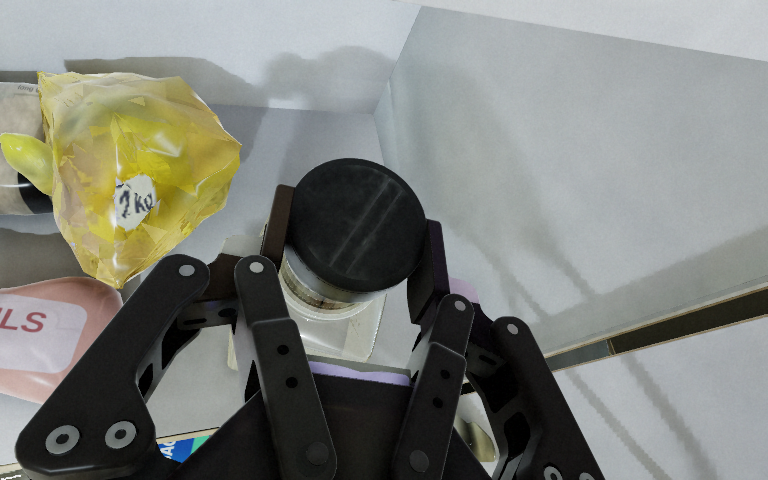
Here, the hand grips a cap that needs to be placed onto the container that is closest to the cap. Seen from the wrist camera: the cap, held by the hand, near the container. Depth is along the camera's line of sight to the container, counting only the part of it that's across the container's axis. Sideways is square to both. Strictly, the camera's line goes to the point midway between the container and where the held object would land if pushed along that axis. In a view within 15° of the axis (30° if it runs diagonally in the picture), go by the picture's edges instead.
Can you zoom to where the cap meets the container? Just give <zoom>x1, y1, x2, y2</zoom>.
<zoom>240, 130, 480, 370</zoom>
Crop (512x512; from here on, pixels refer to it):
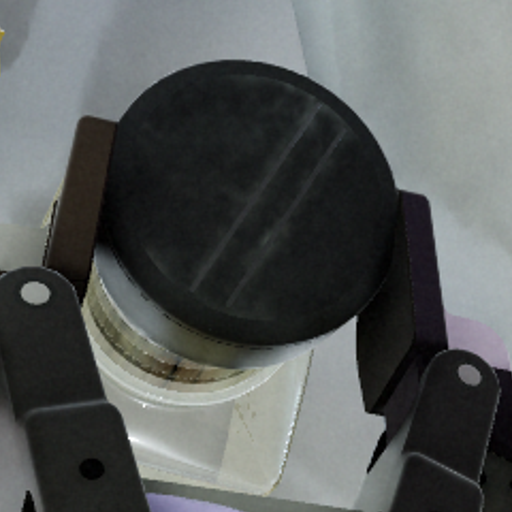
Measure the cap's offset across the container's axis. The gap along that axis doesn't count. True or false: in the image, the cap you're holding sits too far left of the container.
False
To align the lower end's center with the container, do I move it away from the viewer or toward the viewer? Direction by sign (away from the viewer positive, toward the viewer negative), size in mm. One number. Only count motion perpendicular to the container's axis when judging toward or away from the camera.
+3.1
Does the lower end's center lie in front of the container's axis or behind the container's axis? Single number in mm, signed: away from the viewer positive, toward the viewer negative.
-3.1
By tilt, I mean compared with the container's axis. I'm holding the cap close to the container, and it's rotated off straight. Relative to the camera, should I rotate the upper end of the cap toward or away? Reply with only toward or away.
away
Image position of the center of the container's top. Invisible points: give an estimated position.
[205, 256]
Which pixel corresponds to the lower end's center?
[232, 231]
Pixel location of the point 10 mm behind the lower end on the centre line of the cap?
[245, 212]
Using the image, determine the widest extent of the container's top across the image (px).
229
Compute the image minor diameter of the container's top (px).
203
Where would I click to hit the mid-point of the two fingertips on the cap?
[246, 180]
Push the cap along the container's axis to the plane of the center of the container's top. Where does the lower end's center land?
[208, 273]
